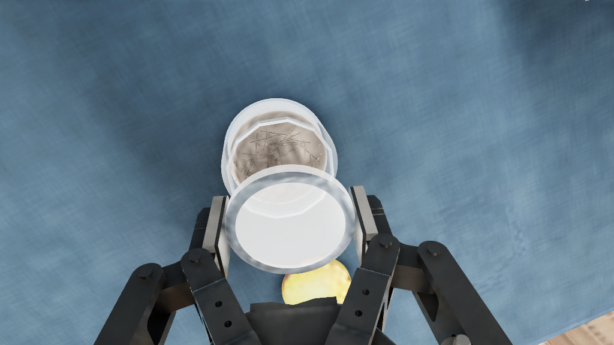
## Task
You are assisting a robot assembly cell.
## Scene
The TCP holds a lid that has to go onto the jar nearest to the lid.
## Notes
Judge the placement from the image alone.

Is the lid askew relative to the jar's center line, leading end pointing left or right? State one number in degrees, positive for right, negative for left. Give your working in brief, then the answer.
Leading end at (290, 219)
10 mm back along its center line: (291, 232)
If it were straight, that would be at (292, 230)
The difference has a component of 2.2 px left
At about 2.17 px/mm, that's 2.2 / 2.17 = 1.0 mm
Its rear end leans asin(1.0 / 10) = 6° that way, so its leading end points right
=> 6
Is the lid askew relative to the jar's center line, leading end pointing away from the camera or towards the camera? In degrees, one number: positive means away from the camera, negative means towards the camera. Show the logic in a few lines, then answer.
If it were straight, the lid would be seen about 31° from end-on
It's seen about 38° from end-on
Its rear end leans 38 - 31 = 7° away from the camera, so its leading end points towards the camera
=> -7
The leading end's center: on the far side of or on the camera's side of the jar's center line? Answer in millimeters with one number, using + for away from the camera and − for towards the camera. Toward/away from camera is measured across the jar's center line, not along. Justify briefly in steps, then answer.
Leading end at (290, 219), jar at (281, 171)
Gap along the axis ≈ 18.1 mm
Pushed straight on, it lands at (286, 201)
Its miss has a component of 30.2 px away from the camera
Scale that way ≈ 1.73 px/mm
Offset = 30.2 / 1.73 = 17.5 mm
=> 17.5
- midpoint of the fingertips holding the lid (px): (289, 207)
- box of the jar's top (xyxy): [225, 118, 334, 218]
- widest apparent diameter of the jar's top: 109 px
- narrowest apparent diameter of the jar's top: 97 px
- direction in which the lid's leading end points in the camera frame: [-0.07, -0.52, 0.85]
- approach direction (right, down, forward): [-0.15, -0.41, 0.90]
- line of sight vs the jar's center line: 25°
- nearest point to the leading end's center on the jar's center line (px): (285, 187)
